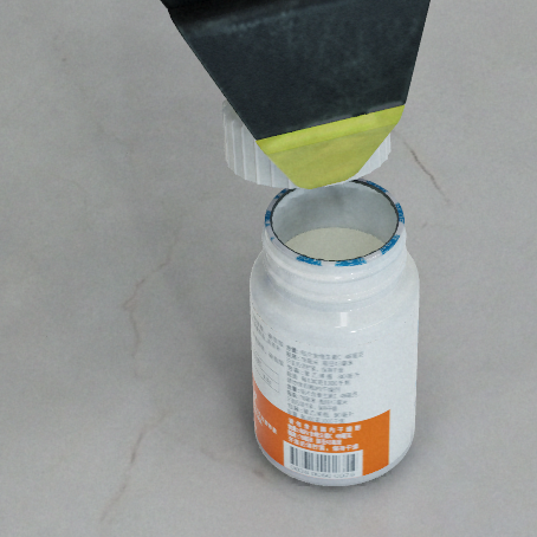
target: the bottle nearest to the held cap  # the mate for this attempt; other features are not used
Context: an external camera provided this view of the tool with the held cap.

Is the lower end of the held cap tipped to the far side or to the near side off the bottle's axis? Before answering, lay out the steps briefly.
If it were straight, the held cap would be seen about 51° from end-on
It's seen about 65° from end-on
Its upper end leans 65 - 51 = 14° to the far side, so its lower end points to the near side
Final answer: Near side

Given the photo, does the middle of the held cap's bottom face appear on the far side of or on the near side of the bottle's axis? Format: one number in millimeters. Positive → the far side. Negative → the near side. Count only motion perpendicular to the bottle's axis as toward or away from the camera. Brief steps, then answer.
Lower end at (308,153), bottle at (334,218)
Gap along the axis ≈ 12.2 mm
Pushed straight on, it lands at (308,189)
Its miss has a component of 28.5 px to the far side
Scale that way ≈ 2.55 px/mm
Offset = 28.5 / 2.55 = 11.2 mm
Final answer: +11.2

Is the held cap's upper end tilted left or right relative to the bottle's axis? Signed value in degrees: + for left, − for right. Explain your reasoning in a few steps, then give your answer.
Lower end at (308,153)
10 mm back along its center line: (305,117)
If it were straight, that would be at (307,122)
The difference has a component of 2.2 px left
At about 3.98 px/mm, that's 2.2 / 3.98 = 0.6 mm
Its upper end leans asin(0.6 / 10) = 3° that way, so its lower end points right
Final answer: +3
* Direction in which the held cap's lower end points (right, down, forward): [0.08, 0.90, 0.43]
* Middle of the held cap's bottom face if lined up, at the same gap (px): (334,181)
